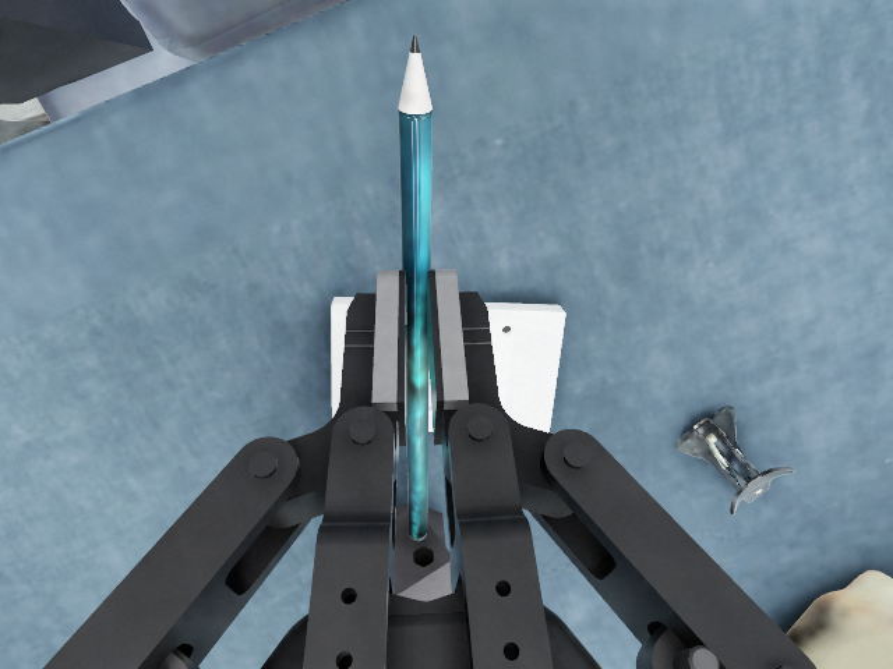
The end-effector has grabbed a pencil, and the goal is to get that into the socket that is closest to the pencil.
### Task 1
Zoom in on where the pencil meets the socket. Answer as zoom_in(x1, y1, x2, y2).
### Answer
zoom_in(350, 490, 490, 630)
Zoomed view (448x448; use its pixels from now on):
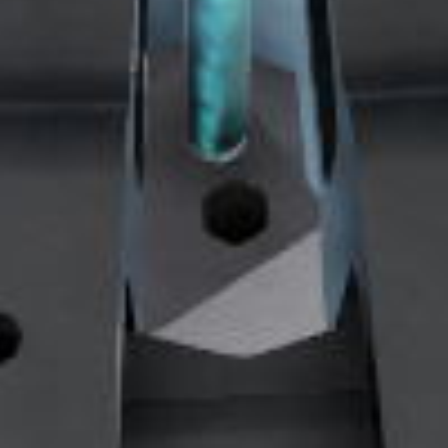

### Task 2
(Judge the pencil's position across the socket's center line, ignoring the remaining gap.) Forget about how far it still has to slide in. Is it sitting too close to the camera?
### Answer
No

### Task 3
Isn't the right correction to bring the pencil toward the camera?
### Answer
Yes

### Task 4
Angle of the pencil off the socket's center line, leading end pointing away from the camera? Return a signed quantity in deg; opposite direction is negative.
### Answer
1

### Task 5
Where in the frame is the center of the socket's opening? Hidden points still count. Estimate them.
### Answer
[235, 212]

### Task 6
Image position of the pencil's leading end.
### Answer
[217, 140]

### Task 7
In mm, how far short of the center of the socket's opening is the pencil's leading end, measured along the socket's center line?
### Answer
3.1 mm

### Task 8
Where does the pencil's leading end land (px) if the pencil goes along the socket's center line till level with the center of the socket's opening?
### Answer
[217, 155]

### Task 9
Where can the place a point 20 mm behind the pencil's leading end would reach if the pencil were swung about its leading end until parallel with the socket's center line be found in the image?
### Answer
[216, 38]
